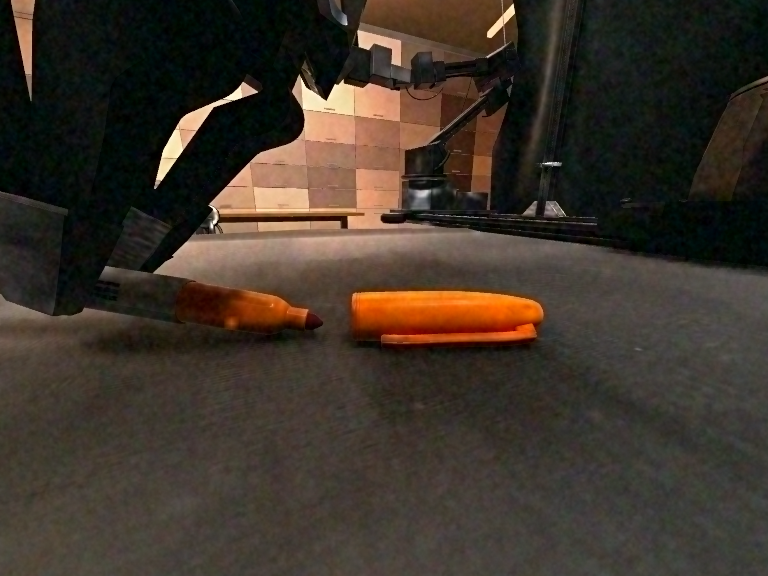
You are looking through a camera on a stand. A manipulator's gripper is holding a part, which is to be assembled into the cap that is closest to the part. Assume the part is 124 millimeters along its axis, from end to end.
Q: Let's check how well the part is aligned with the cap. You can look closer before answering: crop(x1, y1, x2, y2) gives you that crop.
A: crop(230, 190, 420, 380)
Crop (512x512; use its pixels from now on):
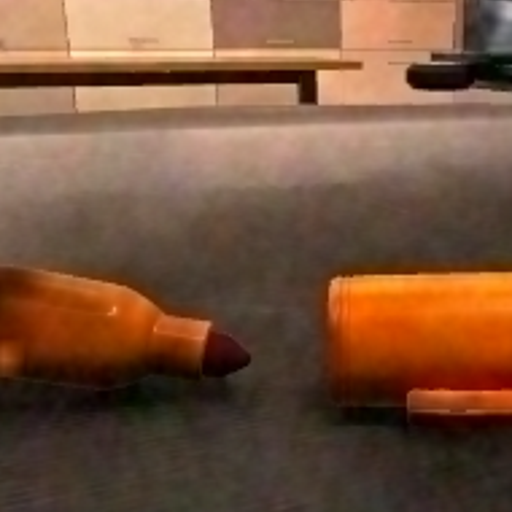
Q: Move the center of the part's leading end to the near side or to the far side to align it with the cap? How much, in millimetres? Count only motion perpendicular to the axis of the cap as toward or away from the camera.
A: Hard to tell from this view: somewhere between 15.0 mm to the near side and 1.0 mm to the near side. A closer look or another angle would help.
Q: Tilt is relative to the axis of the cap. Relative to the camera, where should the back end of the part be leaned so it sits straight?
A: Away from the camera
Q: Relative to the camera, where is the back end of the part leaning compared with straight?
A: Toward the camera
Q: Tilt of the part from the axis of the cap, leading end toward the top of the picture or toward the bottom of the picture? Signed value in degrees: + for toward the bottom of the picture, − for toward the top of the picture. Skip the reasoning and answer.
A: 10
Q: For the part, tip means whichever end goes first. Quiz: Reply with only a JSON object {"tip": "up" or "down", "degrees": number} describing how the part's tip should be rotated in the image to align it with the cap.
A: {"tip": "up", "degrees": 10}
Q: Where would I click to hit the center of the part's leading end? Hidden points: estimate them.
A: (251, 360)
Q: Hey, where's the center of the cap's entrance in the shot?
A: (332, 340)
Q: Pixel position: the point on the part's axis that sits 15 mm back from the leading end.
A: (107, 336)
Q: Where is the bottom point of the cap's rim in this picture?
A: (333, 396)
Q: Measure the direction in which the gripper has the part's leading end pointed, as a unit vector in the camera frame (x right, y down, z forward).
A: [0.98, 0.17, 0.09]
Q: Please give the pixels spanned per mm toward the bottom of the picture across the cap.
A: 9.8
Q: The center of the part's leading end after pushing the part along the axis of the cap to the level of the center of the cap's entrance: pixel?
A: (335, 358)
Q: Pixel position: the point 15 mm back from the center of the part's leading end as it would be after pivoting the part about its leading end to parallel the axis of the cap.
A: (108, 362)
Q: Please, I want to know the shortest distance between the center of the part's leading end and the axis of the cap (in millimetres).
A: 3.5 mm
